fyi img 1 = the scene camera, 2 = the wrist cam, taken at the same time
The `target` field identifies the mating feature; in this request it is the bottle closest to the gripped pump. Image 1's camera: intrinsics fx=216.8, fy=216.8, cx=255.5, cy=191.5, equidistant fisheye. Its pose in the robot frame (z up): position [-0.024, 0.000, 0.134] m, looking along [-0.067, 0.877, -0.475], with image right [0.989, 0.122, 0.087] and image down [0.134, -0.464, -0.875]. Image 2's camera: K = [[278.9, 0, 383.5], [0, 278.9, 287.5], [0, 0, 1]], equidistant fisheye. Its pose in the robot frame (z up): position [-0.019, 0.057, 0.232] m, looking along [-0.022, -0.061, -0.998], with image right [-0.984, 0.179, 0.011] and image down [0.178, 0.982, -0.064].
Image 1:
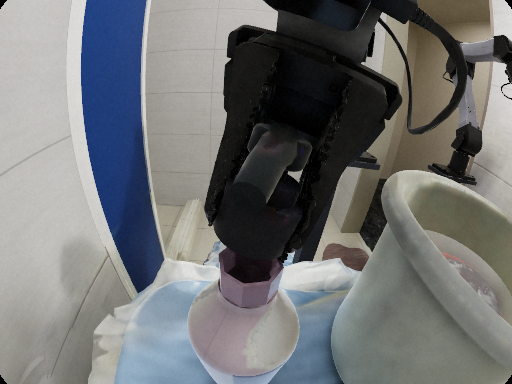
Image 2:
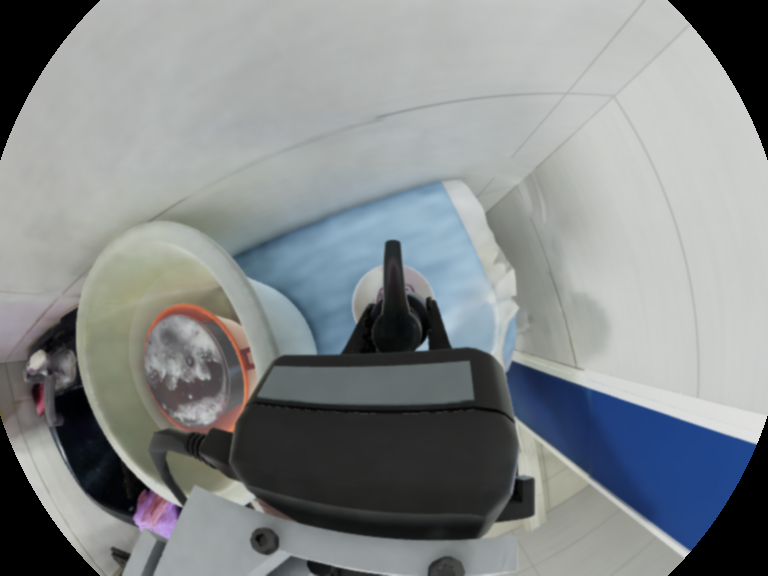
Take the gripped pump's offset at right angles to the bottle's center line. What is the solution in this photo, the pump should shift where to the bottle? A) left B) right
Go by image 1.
B
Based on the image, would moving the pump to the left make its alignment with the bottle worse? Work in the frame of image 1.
Yes
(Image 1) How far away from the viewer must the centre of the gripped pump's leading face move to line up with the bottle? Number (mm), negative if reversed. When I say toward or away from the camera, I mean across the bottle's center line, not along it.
-9.4
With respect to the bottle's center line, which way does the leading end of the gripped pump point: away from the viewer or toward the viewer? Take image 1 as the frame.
Toward
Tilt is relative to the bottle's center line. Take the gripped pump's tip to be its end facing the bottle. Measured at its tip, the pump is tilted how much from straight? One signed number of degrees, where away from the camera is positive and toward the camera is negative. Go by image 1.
-3°
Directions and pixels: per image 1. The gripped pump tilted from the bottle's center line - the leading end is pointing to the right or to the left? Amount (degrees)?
13° left
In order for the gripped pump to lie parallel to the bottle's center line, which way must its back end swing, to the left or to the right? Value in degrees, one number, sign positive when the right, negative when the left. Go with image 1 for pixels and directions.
-13
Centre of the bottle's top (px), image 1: [250, 261]
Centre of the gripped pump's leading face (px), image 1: [251, 231]
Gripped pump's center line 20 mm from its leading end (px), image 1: [268, 188]
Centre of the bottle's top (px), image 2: [397, 302]
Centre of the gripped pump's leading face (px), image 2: [404, 318]
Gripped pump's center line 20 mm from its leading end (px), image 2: [398, 324]
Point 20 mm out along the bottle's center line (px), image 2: [399, 302]
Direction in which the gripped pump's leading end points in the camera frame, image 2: [0.20, -0.04, 0.98]
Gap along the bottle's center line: 6.7 mm
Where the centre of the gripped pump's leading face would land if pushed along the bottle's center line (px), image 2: [403, 318]
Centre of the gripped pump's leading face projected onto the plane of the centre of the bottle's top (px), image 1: [249, 244]
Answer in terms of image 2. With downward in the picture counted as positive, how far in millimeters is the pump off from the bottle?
+8.8 mm
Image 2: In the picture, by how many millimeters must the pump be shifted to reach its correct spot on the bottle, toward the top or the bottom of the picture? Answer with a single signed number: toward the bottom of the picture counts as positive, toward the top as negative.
-8.8 mm
